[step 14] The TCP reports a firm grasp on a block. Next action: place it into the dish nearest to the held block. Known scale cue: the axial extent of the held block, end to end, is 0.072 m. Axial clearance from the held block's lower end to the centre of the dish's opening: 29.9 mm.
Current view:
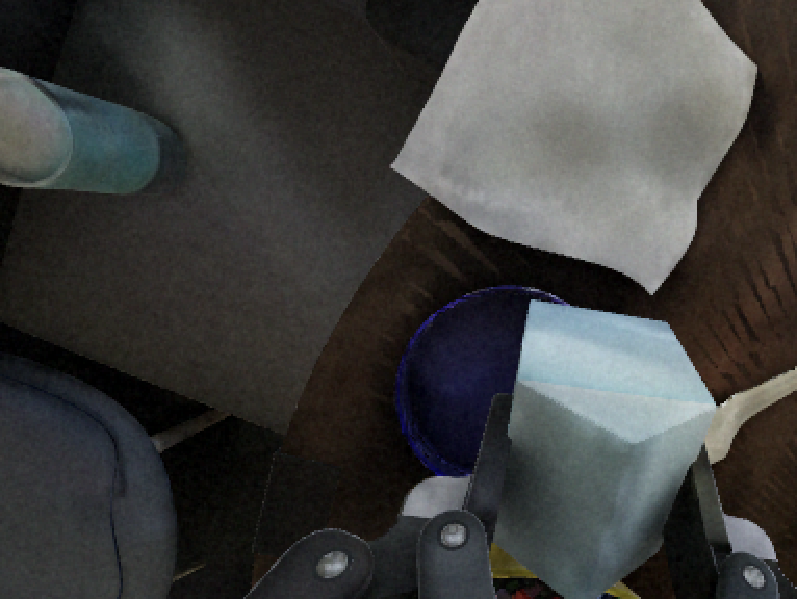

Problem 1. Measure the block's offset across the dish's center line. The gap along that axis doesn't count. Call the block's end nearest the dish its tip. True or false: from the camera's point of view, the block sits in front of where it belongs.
True
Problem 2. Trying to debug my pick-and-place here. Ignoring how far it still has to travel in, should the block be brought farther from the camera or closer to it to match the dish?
Farther
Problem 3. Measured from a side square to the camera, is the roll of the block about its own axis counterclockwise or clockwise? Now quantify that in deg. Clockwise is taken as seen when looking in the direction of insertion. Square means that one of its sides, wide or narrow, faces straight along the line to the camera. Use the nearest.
20° clockwise
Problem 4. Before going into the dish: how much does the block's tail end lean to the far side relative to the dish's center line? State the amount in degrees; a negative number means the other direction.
13
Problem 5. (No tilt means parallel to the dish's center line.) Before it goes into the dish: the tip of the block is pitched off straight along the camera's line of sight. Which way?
Toward the lens
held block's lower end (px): [584, 374]
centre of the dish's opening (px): [508, 396]
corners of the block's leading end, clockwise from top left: [529, 297], [667, 321], [631, 439], [507, 423]
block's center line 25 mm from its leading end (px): [591, 414]
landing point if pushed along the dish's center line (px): [577, 354]
